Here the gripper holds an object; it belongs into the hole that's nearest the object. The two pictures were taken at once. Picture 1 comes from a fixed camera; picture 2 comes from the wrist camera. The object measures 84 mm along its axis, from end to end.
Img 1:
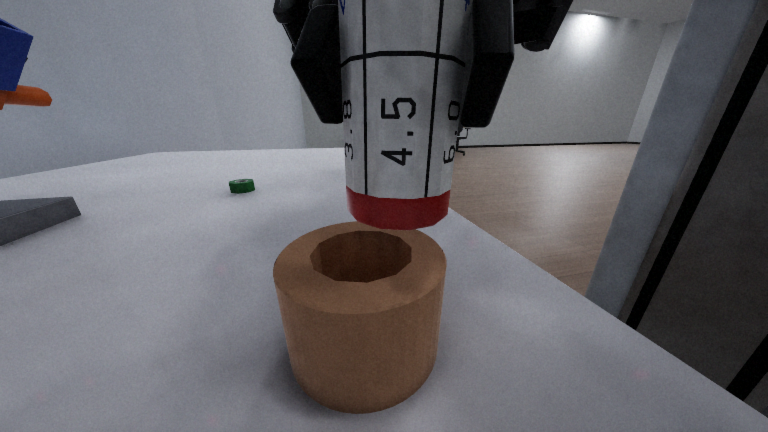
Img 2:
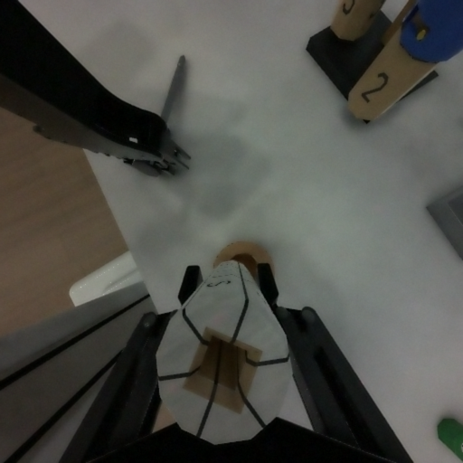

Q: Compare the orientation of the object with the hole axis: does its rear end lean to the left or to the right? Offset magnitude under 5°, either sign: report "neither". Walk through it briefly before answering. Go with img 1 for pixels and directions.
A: Leading end at (396, 211)
50 mm back along its center line: (404, 16)
If it were straight, that would be at (400, 16)
The difference has a component of 3.8 px to the right
At about 4.16 px/mm, that's 3.8 / 4.16 = 0.9 mm
Its rear end leans asin(0.9 / 50) = 1° that way, so its leading end points to the left
Answer: neither
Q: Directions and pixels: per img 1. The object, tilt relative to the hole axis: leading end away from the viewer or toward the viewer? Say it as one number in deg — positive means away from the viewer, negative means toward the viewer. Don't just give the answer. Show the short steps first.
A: If it were straight, the object would be seen about 70° from end-on
It's seen about 70° from end-on
Its rear end leans 70 - 70 = 0°
Answer: 0
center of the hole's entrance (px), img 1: (362, 251)
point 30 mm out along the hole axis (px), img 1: (358, 161)
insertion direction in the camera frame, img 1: [0.00, 0.93, 0.36]
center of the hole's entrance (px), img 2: (243, 272)
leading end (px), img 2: (231, 278)
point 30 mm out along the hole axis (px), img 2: (247, 280)
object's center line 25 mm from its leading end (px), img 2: (230, 288)
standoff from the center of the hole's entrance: 14.5 mm
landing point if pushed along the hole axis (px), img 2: (231, 275)
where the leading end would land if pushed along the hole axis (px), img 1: (396, 252)
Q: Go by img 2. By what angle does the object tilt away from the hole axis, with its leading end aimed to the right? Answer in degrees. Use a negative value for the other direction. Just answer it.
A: 1
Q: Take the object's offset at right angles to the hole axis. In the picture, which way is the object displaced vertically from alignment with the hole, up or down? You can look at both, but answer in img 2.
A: Down
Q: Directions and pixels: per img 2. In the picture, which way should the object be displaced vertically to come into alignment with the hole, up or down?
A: Up
